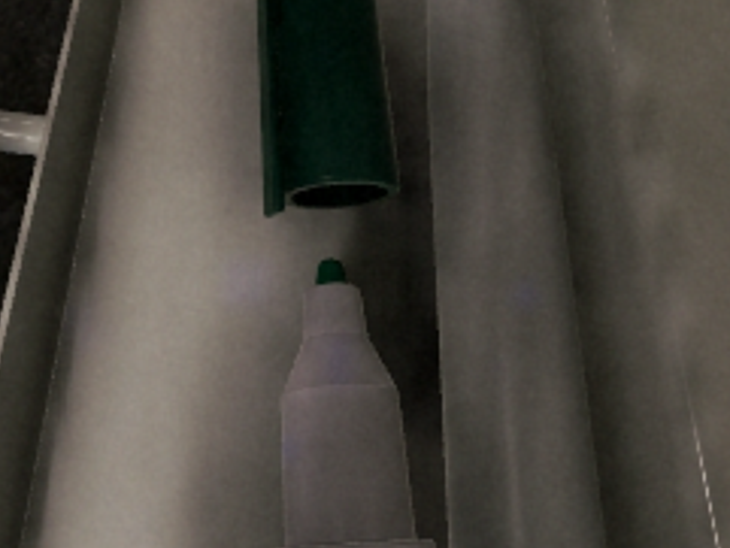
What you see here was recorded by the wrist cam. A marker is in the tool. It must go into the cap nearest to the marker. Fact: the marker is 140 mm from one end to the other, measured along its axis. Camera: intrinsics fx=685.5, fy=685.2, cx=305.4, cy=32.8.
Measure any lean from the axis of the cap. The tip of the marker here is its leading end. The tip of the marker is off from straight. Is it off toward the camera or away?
away
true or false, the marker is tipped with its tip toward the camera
false
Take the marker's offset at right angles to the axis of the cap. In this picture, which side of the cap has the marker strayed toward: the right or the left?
It has strayed toward the left.
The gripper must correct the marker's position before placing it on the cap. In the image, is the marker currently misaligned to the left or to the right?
To the left
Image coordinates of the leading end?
(329, 259)
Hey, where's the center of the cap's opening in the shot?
(339, 196)
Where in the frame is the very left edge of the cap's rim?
(290, 199)
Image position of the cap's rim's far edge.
(339, 206)
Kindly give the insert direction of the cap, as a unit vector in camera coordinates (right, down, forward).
[-0.06, -0.89, 0.45]
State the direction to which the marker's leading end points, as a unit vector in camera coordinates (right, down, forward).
[-0.05, -0.79, 0.61]
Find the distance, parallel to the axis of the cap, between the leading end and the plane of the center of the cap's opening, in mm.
9.2 mm
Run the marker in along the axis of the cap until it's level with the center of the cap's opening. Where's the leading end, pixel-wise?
(324, 190)
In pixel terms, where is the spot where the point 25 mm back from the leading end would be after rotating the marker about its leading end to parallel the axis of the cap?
(346, 486)
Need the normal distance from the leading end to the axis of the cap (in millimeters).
4.6 mm
